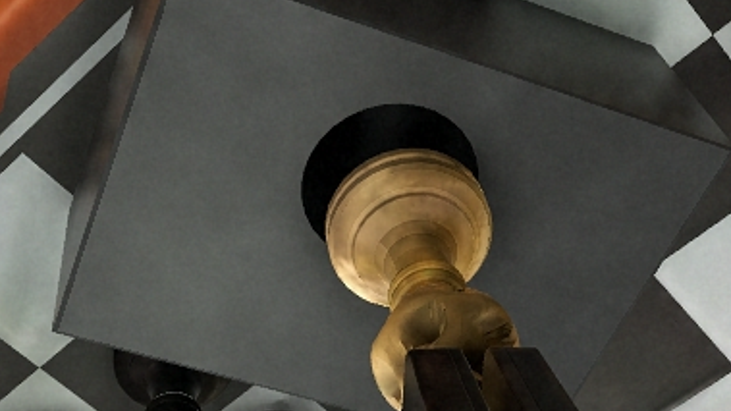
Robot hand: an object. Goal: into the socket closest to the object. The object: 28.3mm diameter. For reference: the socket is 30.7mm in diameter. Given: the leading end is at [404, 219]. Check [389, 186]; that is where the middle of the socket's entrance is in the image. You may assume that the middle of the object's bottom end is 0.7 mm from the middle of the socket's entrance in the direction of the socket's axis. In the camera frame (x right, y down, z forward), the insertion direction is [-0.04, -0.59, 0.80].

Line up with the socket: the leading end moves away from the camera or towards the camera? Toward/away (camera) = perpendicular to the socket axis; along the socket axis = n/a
towards
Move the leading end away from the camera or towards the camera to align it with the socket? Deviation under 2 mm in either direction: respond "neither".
towards
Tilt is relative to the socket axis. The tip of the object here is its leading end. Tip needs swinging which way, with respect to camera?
Toward the camera.
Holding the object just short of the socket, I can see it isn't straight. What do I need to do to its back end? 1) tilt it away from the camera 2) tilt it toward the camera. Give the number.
1
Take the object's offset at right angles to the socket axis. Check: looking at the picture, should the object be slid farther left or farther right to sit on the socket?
Farther left
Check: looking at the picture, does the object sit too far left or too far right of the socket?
Too far right
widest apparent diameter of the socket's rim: 180 px
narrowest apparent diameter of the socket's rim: 155 px
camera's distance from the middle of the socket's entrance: 21.8 cm
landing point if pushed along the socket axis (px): [404, 218]
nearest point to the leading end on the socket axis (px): [390, 188]
